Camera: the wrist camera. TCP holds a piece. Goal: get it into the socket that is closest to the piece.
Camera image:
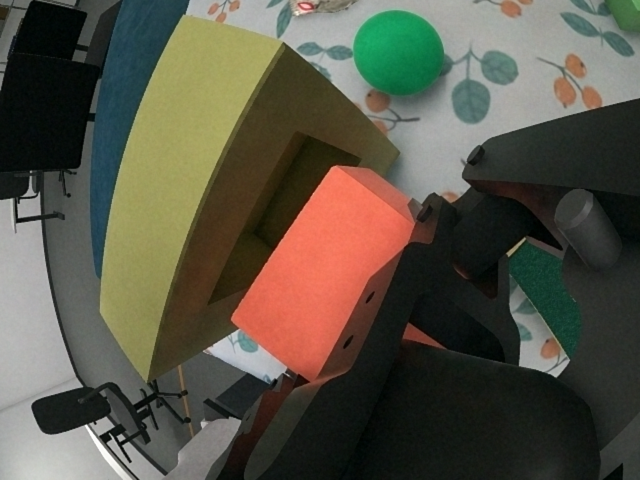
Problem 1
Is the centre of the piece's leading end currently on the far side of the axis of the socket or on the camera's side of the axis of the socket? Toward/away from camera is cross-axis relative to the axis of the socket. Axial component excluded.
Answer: Far side
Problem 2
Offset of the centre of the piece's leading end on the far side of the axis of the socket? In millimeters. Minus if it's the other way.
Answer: 4.4
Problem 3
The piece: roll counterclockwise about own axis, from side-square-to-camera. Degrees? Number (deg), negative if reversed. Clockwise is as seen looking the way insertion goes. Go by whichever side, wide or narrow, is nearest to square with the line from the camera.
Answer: 23
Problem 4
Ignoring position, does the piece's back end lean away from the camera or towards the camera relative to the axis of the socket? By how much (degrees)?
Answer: 8° away
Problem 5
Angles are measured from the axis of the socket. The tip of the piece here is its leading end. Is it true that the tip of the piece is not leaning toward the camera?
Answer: No
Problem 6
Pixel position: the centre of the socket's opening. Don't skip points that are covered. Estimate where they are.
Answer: [293, 222]
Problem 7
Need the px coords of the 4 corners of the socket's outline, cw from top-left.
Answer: [295, 130], [362, 158], [292, 266], [206, 306]
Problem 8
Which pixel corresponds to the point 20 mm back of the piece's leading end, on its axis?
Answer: [343, 262]
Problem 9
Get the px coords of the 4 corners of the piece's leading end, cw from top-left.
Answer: [333, 163], [368, 167], [294, 266], [228, 319]
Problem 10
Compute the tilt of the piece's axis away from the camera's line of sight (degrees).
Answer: 81
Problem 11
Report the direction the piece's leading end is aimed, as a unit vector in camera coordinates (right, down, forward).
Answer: [-0.77, -0.63, 0.10]
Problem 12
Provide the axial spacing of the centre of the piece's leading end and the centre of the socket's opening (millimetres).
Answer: 6.5
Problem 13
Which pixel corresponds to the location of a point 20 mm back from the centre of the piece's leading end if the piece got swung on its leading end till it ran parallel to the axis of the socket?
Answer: [343, 262]
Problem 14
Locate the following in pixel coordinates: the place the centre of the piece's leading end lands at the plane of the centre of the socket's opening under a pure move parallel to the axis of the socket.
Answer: [296, 224]
